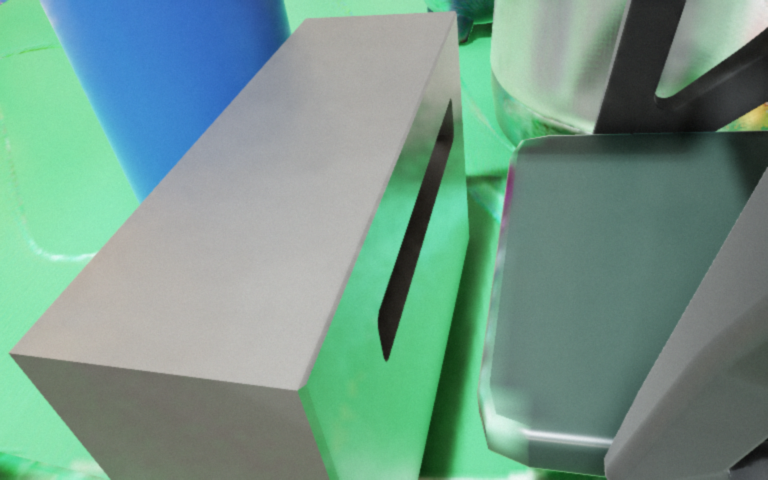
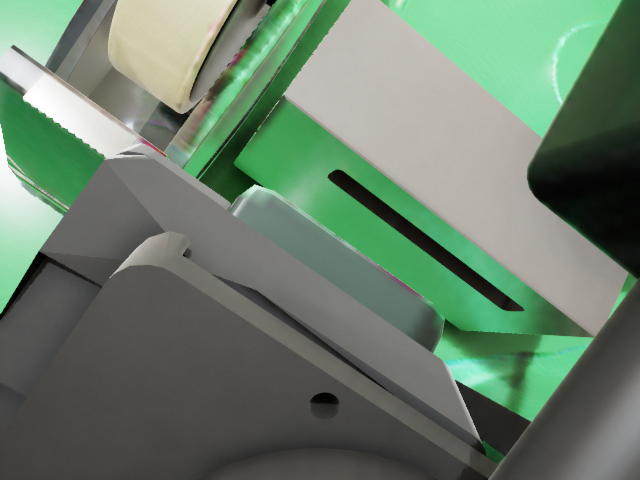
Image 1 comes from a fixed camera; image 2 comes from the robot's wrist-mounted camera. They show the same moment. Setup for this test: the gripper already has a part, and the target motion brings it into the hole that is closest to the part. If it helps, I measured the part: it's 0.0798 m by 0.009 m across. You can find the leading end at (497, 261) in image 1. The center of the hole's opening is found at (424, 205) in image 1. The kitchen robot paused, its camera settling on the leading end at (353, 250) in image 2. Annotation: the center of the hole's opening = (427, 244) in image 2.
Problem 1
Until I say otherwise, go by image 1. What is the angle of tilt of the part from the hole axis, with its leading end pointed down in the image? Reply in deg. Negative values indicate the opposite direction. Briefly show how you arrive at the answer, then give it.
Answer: Leading end at (497, 261)
30 mm back along its center line: (668, 267)
If it were straight, that would be at (667, 272)
The difference has a component of 5.0 px up in the image
At about 5.63 px/mm, that's 5.0 / 5.63 = 0.9 mm
Its tail end leans asin(0.9 / 30) = 2° that way, so its leading end points down in the image
Answer: 2
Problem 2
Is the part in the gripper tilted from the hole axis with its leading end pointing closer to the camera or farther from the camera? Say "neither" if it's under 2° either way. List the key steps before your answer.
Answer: If it were straight, the part would be seen about 85° from end-on
It's seen about 84° from end-on
Its tail end leans 85 - 84 = 1° closer to the camera, so its leading end points farther from the camera
Answer: neither
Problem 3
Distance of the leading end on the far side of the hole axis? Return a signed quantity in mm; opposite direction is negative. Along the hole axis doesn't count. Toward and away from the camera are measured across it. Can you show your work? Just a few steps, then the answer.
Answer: Image 1: leading end at (497, 261), hole at (424, 205)
Image 2: leading end at (353, 250), hole at (427, 244)
Let g be the gap along the axis, d the offset away from image 1's camera, and s the offset downward in image 1
s ≈ 11.0 mm
In image 1 it looks 14.2 mm out along the axis: 0.98 g + 0.2 d - 0.01 s = 14.2
In image 2 it looks -19.6 mm across the axis (right is positive): 0.48 d - 0.88 s = -19.6
Solving: g = 18.8 mm, d = -20.7 mm
Answer: -20.7
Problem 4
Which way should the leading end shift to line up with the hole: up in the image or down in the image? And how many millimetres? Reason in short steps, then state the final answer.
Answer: Leading end at (497, 261), hole at (424, 205)
Gap along the axis ≈ 18.9 mm
Pushed straight in, it lands at (401, 255)
Its miss has a component of 51.1 px down in the image
Scale that way ≈ 4.64 px/mm
Offset = 51.1 / 4.64 = 11.0 mm
Answer: 11.0 mm up
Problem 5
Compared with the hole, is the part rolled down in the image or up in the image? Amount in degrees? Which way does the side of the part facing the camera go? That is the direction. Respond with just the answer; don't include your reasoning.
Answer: 1° down
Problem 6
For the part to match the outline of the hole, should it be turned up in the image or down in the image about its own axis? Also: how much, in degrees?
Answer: 1° up
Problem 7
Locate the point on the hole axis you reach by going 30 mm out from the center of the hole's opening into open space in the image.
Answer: (559, 210)
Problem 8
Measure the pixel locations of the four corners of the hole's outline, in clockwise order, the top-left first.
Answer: (451, 94), (454, 136), (385, 368), (375, 319)
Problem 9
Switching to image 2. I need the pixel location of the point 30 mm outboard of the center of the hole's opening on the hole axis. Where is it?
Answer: (385, 318)
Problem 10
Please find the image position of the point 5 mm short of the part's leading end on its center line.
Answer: (345, 263)
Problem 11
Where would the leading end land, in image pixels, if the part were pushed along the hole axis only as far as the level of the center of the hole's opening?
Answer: (381, 203)
